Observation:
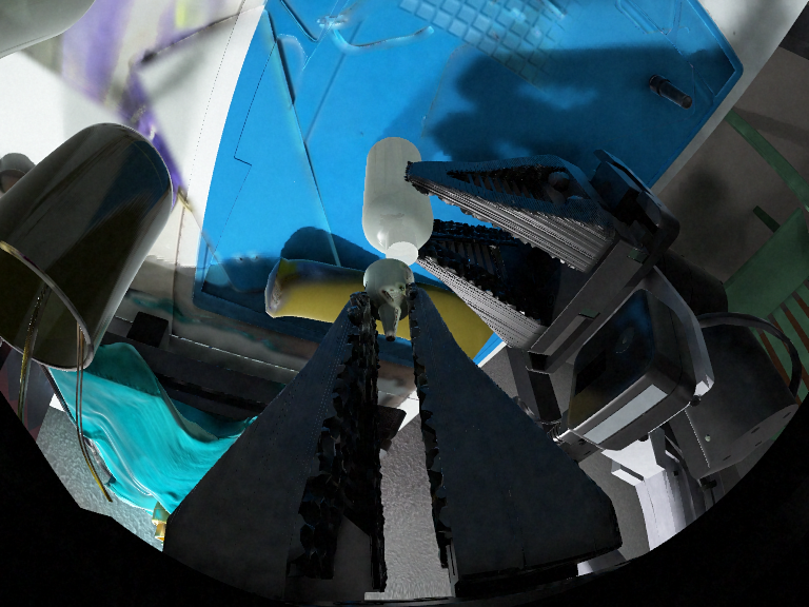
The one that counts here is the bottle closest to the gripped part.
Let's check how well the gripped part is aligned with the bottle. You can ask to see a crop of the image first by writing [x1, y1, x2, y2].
[310, 190, 490, 370]
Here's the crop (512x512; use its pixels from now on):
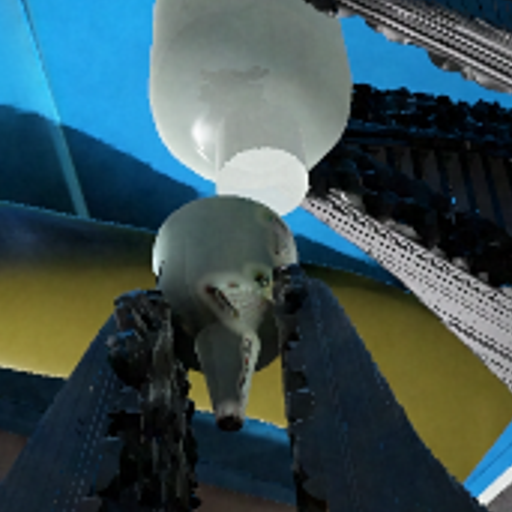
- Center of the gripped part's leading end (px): (225, 252)
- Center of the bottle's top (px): (262, 184)
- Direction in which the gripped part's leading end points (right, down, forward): [-0.04, -0.68, 0.73]
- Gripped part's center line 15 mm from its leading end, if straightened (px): (229, 360)
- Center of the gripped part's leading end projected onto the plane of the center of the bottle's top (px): (221, 162)
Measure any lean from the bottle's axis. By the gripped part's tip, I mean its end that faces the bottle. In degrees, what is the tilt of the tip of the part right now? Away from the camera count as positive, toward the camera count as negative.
+4°
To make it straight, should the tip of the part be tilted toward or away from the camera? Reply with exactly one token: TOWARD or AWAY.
TOWARD
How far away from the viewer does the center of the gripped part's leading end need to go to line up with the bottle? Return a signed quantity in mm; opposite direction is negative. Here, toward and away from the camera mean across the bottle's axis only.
3.7
